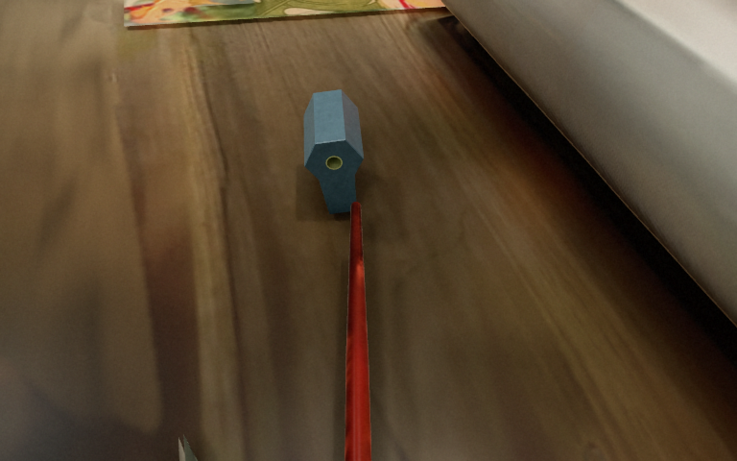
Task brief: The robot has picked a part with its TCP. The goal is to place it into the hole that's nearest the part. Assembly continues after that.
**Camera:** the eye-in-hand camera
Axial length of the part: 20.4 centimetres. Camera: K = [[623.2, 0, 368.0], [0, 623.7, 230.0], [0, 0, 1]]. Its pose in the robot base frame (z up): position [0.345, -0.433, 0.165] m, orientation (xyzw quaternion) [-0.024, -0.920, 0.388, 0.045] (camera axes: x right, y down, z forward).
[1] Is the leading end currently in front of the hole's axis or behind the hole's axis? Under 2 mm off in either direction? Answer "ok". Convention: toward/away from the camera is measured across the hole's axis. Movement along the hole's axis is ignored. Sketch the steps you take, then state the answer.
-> Leading end at (355, 204), hole at (334, 162)
Gap along the axis ≈ 20.3 mm
Pushed straight in, it lands at (352, 166)
Its miss has a component of 5.4 px away from the viewer
Scale that way ≈ 2.18 px/mm
Offset = 5.4 / 2.18 = 2.5 mm
Answer: Behind
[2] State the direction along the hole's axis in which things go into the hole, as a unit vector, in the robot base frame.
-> [0.00, -1.00, 0.00]
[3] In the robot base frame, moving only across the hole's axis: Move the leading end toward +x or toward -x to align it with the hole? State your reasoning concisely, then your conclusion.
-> Move to the right ≈ -6.4 mm, along [-0.99, 0.00, 0.10]
Move away from the viewer ≈ -2.5 mm, along [-0.10, 0.00, -0.99]
x: -6.4 × -0.99 + -2.5 × -0.1 = 6.6 mm
Answer: +x
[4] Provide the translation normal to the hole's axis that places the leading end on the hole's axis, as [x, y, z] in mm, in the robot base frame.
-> [6.7, 0.0, 1.8]
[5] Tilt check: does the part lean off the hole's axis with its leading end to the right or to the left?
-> Right
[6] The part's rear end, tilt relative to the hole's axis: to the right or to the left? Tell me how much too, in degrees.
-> Left, 4°
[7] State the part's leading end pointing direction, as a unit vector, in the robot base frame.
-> [-0.07, -1.00, 0.01]
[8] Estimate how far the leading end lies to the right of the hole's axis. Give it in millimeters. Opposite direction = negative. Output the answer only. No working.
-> 6.4
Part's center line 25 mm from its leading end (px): (355, 258)
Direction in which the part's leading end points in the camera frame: [-0.01, -0.70, 0.71]
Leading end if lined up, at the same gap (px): (336, 200)
